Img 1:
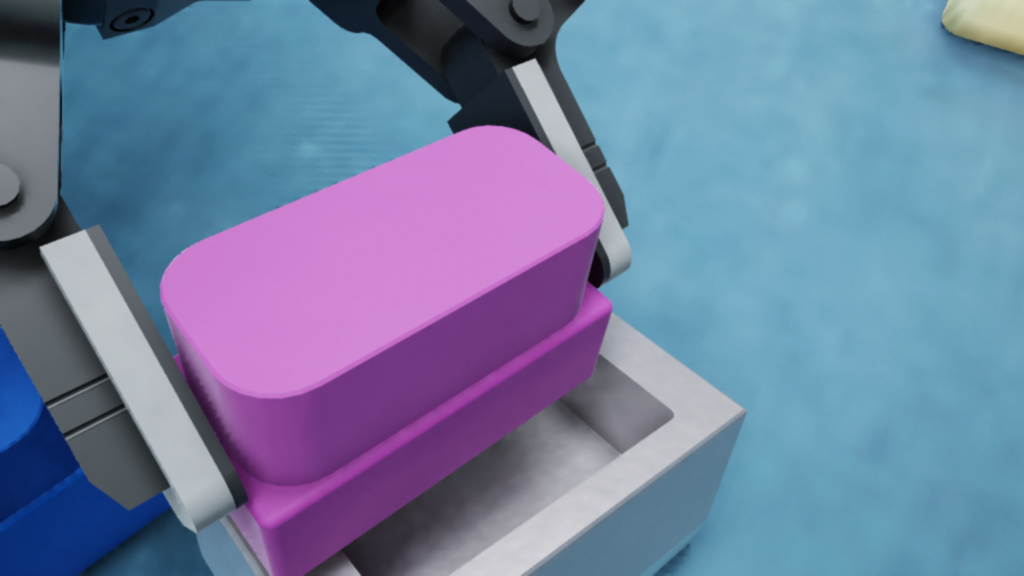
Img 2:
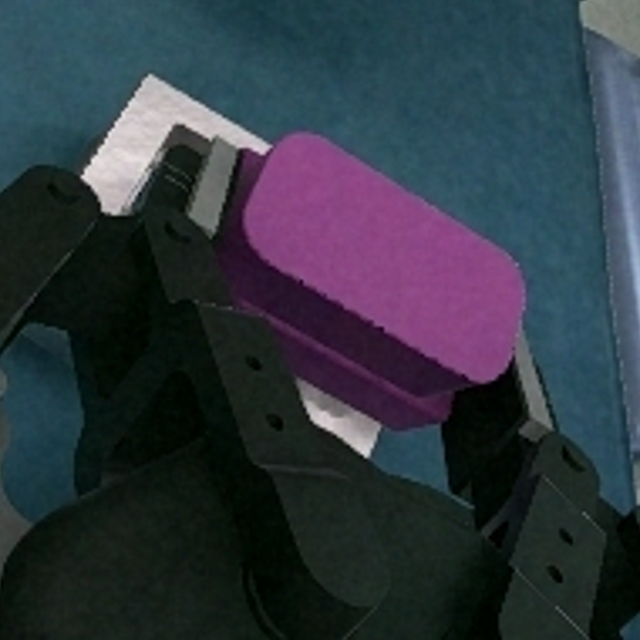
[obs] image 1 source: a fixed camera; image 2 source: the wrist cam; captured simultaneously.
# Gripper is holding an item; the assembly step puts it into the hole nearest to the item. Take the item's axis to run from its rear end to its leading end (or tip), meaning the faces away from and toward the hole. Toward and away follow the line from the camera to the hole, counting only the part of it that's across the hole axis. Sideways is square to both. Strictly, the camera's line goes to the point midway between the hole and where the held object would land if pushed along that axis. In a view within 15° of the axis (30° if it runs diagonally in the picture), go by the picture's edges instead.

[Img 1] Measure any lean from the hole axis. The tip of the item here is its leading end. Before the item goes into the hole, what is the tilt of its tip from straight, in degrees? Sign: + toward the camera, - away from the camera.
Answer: -9.0°
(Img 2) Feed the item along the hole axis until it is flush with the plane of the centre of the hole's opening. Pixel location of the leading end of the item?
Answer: [292, 309]
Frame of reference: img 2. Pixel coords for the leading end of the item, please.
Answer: [305, 302]
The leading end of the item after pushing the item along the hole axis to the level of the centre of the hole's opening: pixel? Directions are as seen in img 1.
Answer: [401, 443]
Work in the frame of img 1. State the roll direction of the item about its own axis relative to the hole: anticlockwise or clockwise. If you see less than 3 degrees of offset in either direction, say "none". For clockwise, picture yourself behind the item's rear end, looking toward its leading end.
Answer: none
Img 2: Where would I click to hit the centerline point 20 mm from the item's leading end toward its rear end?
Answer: [347, 280]
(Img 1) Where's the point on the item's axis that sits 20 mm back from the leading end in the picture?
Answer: [401, 327]
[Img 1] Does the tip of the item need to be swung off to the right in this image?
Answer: Yes.
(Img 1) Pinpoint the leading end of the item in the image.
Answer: [400, 403]
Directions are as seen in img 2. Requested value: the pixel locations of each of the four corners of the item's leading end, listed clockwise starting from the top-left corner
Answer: [213, 173], [440, 309], [400, 435], [149, 295]
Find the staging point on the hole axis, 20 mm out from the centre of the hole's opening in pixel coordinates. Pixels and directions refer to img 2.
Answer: [286, 228]
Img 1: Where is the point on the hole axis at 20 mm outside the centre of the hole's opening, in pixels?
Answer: [498, 359]
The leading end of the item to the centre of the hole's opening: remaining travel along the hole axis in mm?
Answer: 10.1 mm
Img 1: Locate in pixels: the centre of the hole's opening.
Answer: [491, 441]
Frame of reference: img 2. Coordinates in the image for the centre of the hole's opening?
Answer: [262, 246]
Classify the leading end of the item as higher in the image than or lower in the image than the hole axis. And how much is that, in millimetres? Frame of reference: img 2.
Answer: 15.7 mm lower
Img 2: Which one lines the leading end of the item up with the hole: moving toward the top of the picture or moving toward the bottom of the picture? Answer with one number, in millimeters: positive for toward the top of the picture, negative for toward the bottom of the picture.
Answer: +15.7
